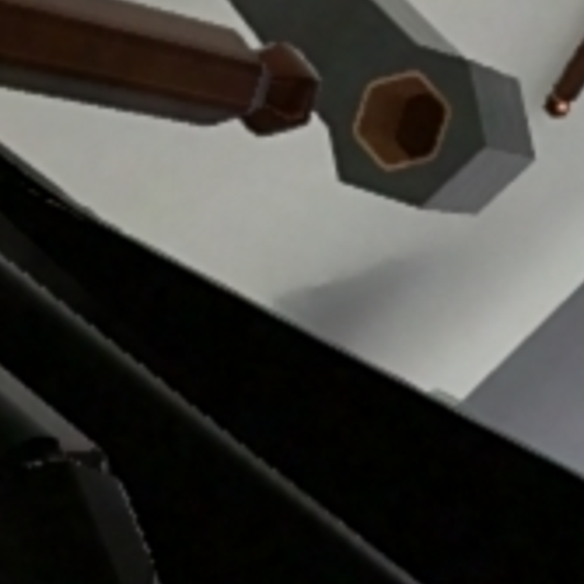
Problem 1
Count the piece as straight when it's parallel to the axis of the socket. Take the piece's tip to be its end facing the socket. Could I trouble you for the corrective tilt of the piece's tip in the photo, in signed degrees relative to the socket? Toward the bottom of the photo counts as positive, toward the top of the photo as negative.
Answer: -3°
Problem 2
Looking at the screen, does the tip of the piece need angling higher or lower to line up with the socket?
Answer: Higher
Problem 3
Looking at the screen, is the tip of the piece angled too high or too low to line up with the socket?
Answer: Too low
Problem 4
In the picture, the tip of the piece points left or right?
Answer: right
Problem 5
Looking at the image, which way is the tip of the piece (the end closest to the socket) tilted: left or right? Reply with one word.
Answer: right
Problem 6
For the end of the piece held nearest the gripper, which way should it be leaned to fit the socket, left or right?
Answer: right
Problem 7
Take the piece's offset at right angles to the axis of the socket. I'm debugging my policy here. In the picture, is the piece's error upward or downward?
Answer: Downward
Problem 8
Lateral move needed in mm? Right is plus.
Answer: -3.2 mm
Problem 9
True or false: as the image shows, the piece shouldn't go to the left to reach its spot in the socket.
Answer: False
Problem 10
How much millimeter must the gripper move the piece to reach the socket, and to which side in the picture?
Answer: 3.2 mm to the left
